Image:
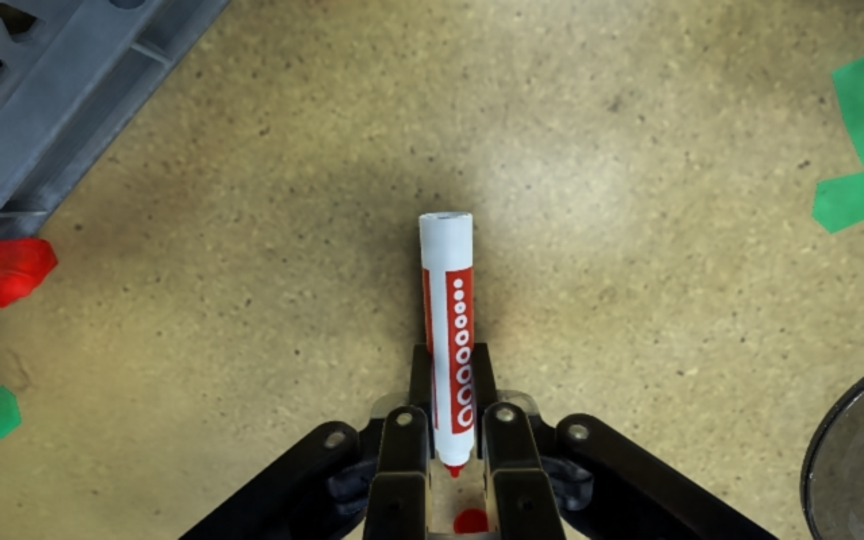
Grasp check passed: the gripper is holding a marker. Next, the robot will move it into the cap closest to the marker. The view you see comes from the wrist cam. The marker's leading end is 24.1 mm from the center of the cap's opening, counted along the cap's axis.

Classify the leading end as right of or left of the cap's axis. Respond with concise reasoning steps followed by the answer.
Leading end at (454, 474), cap at (472, 523)
Gap along the axis ≈ 24.1 mm
Pushed straight in, it lands at (464, 523)
Its miss has a component of 7.1 px left
Scale that way ≈ 2.35 px/mm
Offset = 7.1 / 2.35 = 3.0 mm
=> Left

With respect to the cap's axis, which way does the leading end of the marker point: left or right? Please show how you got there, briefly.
Leading end at (454, 474)
50 mm back along its center line: (450, 366)
If it were straight, that would be at (432, 364)
The difference has a component of 17.5 px right
At about 2.6 px/mm, that's 17.5 / 2.6 = 6.7 mm
Its back end leans asin(6.7 / 50) = 8° that way, so its leading end points left
=> Left

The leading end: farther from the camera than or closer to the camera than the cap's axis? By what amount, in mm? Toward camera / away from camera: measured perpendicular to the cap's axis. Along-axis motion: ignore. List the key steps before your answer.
Leading end at (454, 474), cap at (472, 523)
Gap along the axis ≈ 24.1 mm
Pushed straight in, it lands at (464, 523)
Its miss has a component of 1.9 px farther from the camera
Scale that way ≈ 2.0 px/mm
Offset = 1.9 / 2.0 = 1.0 mm
=> 1.0 mm farther

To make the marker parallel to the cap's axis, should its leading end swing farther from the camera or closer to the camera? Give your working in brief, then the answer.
Leading end at (454, 474)
50 mm back along its center line: (450, 366)
If it were straight, that would be at (432, 364)
The difference has a component of 4.6 px closer to the camera
At about 1.13 px/mm, that's 4.6 / 1.13 = 4.1 mm
Its back end leans asin(4.1 / 50) = 5° that way, so its leading end points farther from the camera
=> Closer

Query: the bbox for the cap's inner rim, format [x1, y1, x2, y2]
[457, 510, 487, 537]

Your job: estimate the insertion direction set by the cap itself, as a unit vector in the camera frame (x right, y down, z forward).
[0.19, 0.96, 0.19]

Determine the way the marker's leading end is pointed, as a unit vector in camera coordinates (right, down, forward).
[0.05, 0.96, 0.26]

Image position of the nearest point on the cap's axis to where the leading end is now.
(462, 474)
